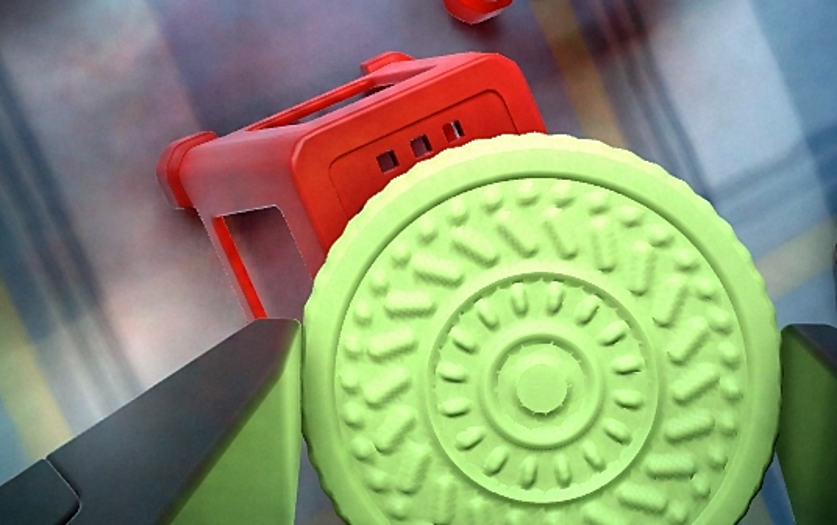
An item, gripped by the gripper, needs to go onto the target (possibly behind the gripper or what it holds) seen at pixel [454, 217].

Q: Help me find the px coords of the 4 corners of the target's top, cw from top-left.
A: x=273, y=142, x=512, y=38, x=616, y=284, x=391, y=406
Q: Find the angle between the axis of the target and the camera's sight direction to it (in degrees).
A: 23°
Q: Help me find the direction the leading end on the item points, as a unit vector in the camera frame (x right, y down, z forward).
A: [0.00, -0.10, 0.99]
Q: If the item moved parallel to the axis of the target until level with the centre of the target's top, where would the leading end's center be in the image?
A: x=486, y=360
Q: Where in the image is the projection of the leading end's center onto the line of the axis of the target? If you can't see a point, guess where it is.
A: x=498, y=211
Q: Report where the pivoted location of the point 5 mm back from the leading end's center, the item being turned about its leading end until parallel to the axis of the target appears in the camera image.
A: x=558, y=372
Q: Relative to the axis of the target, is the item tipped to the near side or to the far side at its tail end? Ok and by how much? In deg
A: Near side, 21°
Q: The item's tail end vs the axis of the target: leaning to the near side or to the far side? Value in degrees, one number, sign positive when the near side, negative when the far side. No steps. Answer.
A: +21
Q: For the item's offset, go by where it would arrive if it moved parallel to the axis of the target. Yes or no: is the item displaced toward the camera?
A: No
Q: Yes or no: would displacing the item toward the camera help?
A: Yes
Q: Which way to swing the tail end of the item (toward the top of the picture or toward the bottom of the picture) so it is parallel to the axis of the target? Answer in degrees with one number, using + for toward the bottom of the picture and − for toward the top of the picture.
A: -10
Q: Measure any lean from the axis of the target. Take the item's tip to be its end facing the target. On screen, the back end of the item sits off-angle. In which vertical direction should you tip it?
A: Up
